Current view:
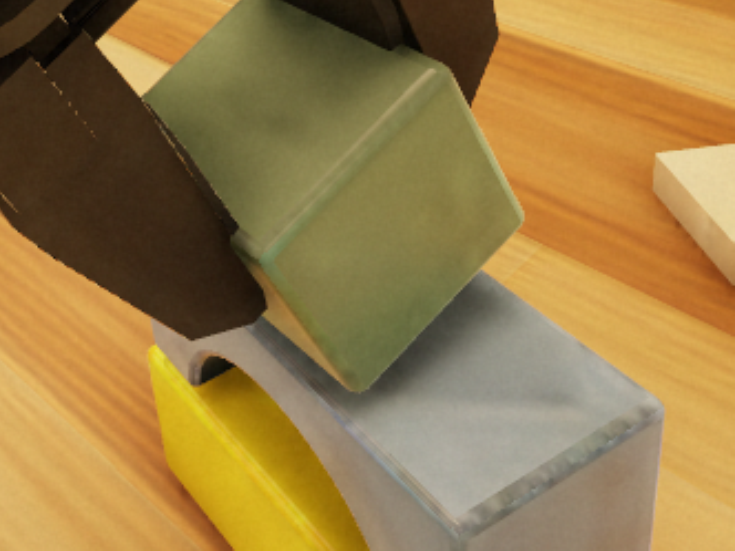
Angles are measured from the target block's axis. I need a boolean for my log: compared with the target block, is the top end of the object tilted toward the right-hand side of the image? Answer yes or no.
no
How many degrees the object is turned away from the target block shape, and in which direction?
3° counterclockwise
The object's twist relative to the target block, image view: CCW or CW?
CCW
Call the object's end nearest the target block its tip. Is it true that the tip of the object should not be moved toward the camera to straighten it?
No
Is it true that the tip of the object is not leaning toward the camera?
Yes
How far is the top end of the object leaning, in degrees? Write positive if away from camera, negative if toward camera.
-14°
